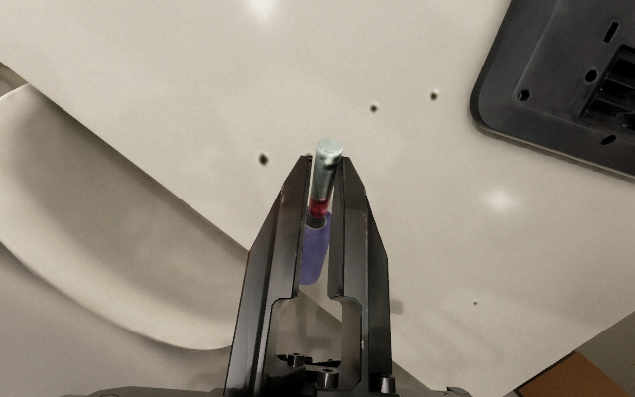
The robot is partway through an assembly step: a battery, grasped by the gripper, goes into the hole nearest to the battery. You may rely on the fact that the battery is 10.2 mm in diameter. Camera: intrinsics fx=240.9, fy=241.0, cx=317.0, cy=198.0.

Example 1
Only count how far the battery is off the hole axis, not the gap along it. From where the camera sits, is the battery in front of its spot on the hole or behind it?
behind
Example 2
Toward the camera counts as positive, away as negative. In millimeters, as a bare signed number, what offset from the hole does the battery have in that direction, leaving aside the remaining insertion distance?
-1.7
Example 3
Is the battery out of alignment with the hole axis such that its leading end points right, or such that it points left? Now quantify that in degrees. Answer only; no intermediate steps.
0 degrees
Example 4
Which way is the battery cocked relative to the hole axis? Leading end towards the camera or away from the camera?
Away
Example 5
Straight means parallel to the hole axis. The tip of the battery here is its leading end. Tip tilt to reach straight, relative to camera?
11° toward the camera.
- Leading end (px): (317, 211)
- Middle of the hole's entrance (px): (314, 220)
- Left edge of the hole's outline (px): (303, 217)
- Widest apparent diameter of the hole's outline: 23 px
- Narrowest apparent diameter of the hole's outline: 16 px
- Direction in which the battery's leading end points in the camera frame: [-0.11, 0.60, 0.79]
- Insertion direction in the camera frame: [-0.14, 0.73, 0.66]
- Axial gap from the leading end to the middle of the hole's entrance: 0.47 cm
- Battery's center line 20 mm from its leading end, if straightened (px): (323, 181)
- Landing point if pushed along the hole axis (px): (316, 218)
